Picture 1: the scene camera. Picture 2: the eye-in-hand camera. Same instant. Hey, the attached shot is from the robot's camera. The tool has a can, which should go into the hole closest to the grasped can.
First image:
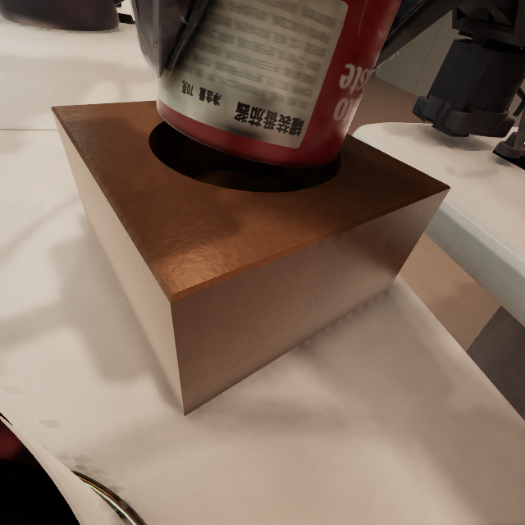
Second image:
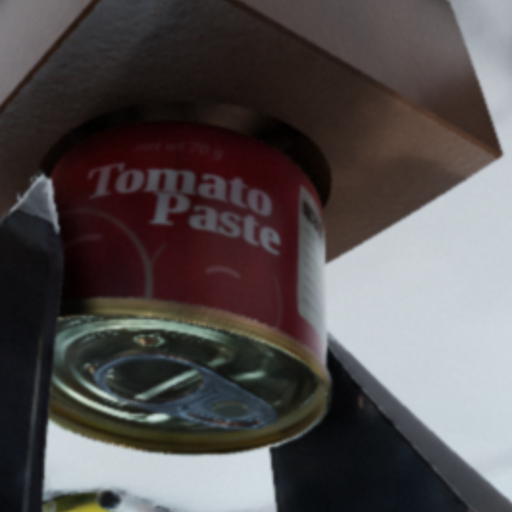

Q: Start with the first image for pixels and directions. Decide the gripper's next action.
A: Swing the can's back end 7 degrees to the left and 4 degrees toward the viewer, pivoting on its leading end. Then push it straight in.
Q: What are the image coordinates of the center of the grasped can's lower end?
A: [250, 129]
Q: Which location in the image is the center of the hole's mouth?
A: [248, 142]
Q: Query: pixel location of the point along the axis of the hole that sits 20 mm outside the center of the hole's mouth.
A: [256, 65]
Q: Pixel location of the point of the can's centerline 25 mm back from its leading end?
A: [274, 23]
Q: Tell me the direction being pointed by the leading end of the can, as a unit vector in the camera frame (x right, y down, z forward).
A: [-0.25, 0.75, 0.60]
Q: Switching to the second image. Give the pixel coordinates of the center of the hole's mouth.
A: [184, 196]
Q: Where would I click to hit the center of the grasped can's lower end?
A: [183, 213]
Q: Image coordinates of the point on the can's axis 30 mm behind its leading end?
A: [165, 353]
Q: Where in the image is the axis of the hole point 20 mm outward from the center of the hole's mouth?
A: [185, 288]
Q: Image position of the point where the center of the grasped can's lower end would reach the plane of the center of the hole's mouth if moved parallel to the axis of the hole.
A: [183, 195]
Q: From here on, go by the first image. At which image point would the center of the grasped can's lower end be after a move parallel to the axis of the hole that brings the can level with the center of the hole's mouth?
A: [249, 142]
